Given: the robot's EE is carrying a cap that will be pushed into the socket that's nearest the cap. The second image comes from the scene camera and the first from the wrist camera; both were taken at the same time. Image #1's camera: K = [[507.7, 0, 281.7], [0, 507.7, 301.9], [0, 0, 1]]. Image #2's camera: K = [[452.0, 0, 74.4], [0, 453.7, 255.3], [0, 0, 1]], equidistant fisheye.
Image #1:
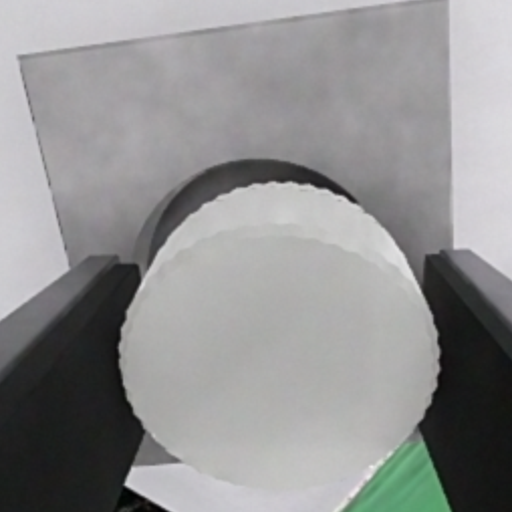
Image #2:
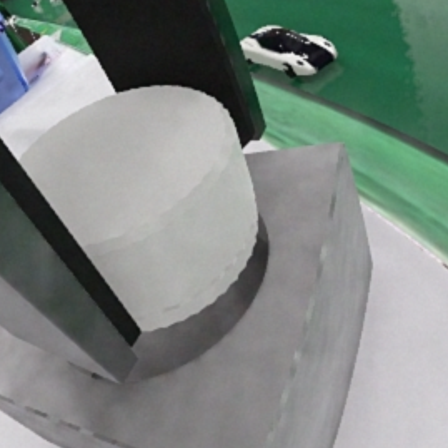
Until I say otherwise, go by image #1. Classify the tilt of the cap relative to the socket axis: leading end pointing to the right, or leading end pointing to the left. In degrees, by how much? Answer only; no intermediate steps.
2° left
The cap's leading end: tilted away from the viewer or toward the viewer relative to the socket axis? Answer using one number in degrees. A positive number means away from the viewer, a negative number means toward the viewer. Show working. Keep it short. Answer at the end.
If it were straight, the cap would be seen about 18° from end-on
It's seen about 28° from end-on
Its tail end leans 28 - 18 = 10° away from the viewer, so its leading end points toward the viewer
=> -10
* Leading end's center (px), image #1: [280, 307]
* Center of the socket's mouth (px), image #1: [260, 296]
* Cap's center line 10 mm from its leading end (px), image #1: [279, 342]
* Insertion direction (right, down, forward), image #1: [0.03, -0.30, 0.95]
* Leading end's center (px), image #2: [147, 237]
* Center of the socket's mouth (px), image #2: [152, 272]
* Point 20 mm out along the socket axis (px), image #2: [89, 190]
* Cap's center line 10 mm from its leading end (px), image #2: [126, 195]
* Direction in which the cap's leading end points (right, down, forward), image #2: [0.44, 0.63, 0.64]
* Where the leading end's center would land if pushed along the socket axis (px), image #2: [162, 257]
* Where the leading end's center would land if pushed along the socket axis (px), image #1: [281, 297]
